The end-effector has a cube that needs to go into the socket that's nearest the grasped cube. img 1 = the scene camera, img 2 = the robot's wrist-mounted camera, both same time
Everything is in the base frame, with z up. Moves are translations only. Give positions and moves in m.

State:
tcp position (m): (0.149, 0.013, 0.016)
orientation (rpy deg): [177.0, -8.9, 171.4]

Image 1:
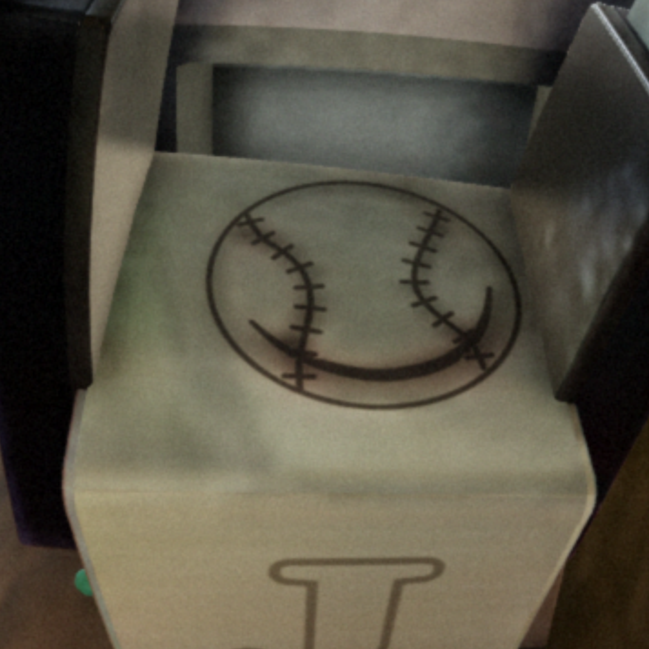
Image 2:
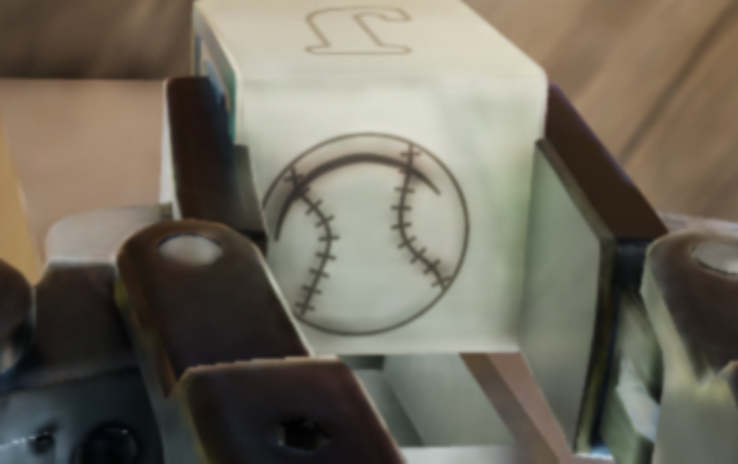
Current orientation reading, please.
[177.0, -8.9, 171.4]
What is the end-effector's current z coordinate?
0.016
